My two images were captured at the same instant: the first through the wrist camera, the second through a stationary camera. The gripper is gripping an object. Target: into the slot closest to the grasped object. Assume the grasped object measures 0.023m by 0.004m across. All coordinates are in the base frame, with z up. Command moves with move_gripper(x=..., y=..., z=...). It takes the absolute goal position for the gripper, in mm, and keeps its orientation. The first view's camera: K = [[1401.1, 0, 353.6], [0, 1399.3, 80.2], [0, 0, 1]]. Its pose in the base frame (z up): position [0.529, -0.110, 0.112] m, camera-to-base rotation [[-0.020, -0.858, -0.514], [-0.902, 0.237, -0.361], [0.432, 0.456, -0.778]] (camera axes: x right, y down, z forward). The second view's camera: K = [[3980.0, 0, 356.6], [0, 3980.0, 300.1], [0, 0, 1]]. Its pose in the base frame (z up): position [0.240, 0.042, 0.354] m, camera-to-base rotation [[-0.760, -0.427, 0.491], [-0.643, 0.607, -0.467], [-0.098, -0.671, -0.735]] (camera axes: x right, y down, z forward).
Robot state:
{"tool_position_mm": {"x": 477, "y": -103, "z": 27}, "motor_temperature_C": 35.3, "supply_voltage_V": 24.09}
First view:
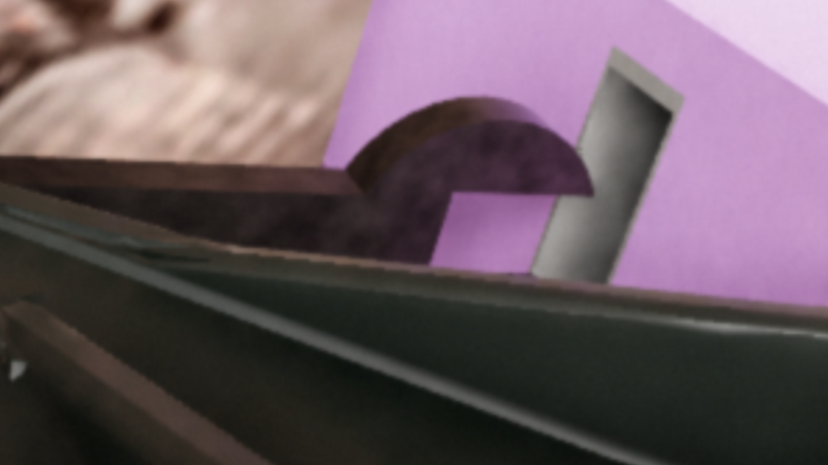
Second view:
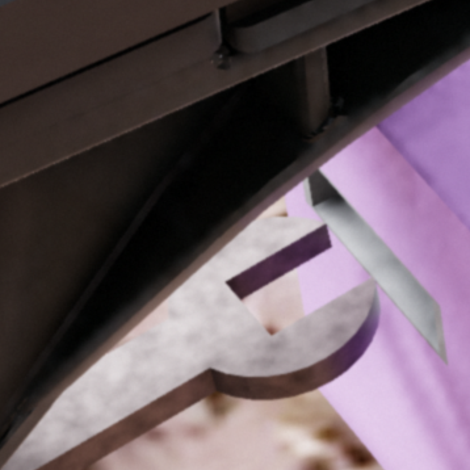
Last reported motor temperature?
35.3 C
